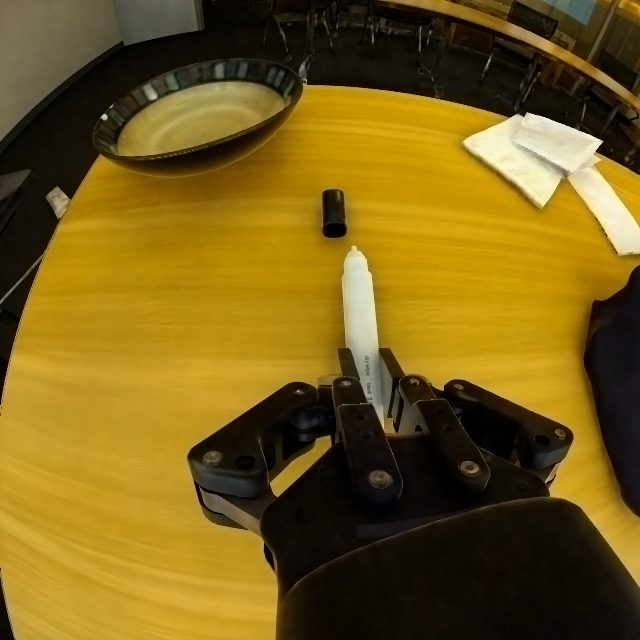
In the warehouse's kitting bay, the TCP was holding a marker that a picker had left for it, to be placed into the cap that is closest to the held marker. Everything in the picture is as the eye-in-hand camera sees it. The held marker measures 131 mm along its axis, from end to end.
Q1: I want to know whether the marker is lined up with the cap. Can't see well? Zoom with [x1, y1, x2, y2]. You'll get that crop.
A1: [290, 180, 420, 310]
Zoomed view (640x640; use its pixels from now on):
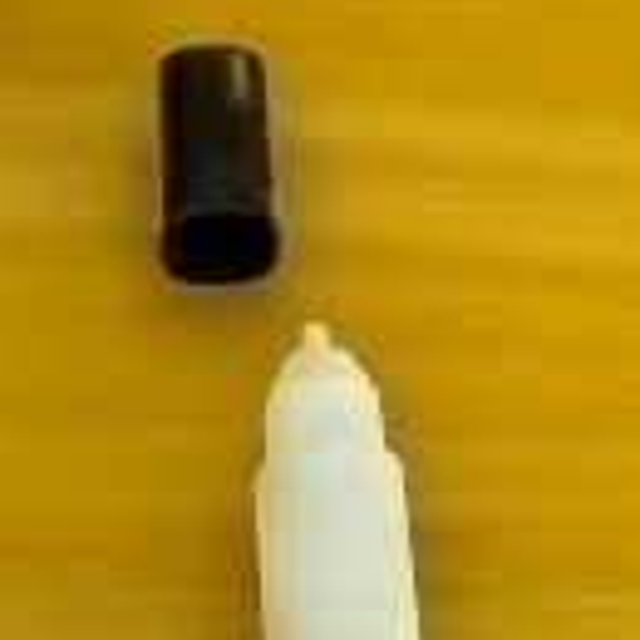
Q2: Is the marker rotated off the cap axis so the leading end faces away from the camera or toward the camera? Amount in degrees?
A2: Away, 0.9 degrees
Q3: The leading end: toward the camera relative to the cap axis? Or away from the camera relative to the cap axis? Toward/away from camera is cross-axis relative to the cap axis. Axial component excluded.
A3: Toward
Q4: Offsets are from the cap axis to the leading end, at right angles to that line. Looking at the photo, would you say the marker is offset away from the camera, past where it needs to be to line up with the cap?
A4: No
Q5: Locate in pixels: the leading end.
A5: (313, 326)
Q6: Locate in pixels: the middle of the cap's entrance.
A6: (219, 247)
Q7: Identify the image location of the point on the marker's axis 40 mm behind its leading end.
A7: (336, 588)
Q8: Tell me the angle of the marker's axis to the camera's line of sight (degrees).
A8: 51.8 degrees
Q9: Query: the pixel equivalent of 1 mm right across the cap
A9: 6.8
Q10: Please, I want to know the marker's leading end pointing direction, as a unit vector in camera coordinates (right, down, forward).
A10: [-0.02, -0.90, 0.43]
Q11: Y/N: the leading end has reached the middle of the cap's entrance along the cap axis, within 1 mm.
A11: No
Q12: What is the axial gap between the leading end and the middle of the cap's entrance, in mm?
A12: 22.2 mm
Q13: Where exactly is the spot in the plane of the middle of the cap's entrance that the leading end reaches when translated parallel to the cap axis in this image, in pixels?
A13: (302, 203)
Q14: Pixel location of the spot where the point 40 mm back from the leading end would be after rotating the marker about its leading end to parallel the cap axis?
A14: (333, 590)
